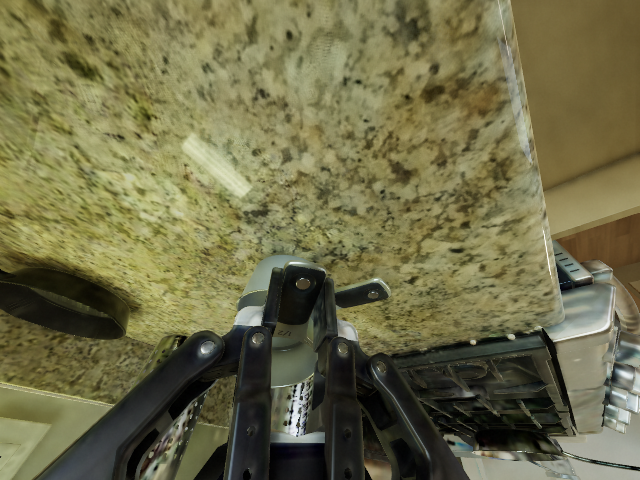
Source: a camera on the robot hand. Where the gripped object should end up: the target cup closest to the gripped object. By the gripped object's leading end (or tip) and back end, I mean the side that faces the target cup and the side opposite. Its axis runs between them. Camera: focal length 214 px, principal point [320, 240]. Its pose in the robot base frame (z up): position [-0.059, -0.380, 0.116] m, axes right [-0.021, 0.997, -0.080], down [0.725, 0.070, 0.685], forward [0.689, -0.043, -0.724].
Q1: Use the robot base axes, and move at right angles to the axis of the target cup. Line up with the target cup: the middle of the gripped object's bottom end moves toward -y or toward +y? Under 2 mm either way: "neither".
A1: neither
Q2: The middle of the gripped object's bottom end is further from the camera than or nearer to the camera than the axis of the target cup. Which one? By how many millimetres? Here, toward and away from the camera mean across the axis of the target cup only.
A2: further, 0.8 mm
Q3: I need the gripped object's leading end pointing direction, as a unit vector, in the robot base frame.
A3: [0.22, -0.15, -0.96]
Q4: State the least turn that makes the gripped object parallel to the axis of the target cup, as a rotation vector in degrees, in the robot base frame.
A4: [9, 13, 0]
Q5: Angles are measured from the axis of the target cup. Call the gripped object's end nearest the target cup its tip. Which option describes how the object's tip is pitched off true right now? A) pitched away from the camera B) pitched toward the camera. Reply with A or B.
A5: A
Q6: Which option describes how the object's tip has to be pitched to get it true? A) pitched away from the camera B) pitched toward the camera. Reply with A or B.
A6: B
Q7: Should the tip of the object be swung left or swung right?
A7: It should be swung right.
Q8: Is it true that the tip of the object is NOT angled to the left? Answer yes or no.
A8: no
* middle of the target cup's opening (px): [281, 315]
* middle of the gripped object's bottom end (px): [278, 327]
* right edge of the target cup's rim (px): [323, 323]
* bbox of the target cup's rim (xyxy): [237, 290, 324, 333]
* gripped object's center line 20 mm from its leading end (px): [276, 348]
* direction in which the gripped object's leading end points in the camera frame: [-0.08, -0.51, 0.86]
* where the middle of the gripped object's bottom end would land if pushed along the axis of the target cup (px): [281, 315]
